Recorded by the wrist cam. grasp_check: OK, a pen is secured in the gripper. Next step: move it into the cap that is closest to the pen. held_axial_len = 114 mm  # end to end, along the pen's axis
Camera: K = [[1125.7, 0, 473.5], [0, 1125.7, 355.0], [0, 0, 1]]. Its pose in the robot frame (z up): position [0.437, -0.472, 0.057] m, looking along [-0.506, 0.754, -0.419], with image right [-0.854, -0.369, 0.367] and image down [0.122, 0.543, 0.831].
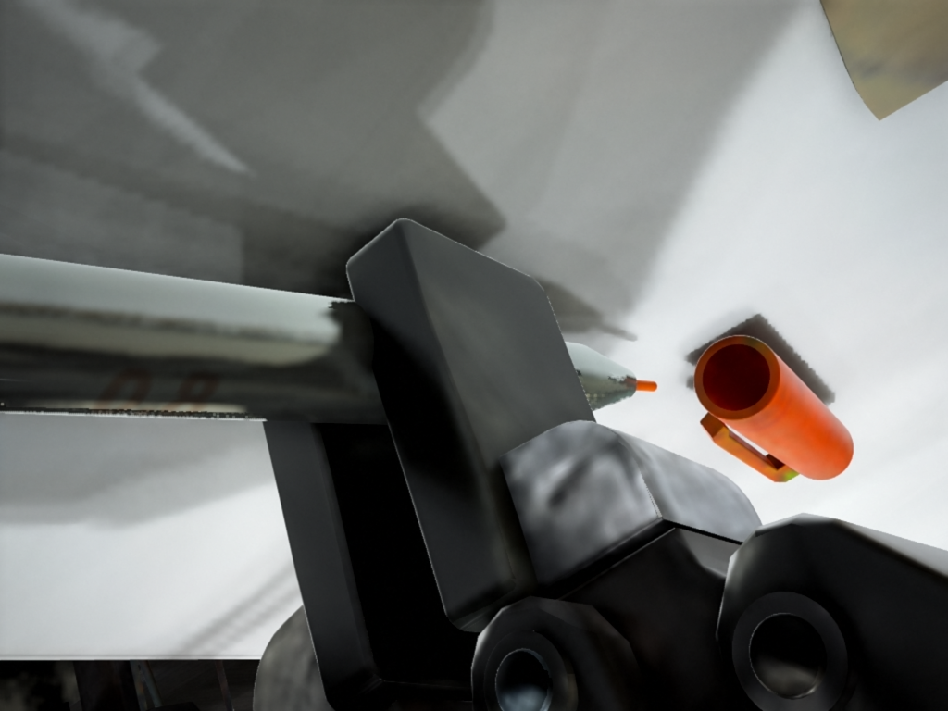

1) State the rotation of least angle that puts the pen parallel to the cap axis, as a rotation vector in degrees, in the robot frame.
[3, 4, -12]

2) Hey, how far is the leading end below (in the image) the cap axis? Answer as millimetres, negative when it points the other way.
3.8

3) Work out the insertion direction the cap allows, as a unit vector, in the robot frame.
[-0.80, 0.60, 0.01]

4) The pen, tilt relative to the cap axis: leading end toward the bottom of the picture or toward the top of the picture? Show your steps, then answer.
Leading end at [652, 386]
50 mm back along its center line: [408, 366]
If it were straight, that would be at [475, 269]
The difference has a component of 81.4 px toward the bottom of the picture
At about 10.1 px/mm, that's 81.4 / 10.1 = 8.1 mm
Its rear end leans asin(8.1 / 50) = 9° that way, so its leading end points toward the top of the picture
Answer: up

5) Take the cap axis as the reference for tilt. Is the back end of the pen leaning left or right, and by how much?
Left, 9°
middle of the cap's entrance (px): [735, 377]
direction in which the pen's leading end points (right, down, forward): [0.59, 0.06, 0.80]
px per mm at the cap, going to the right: 7.1
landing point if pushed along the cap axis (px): [687, 409]
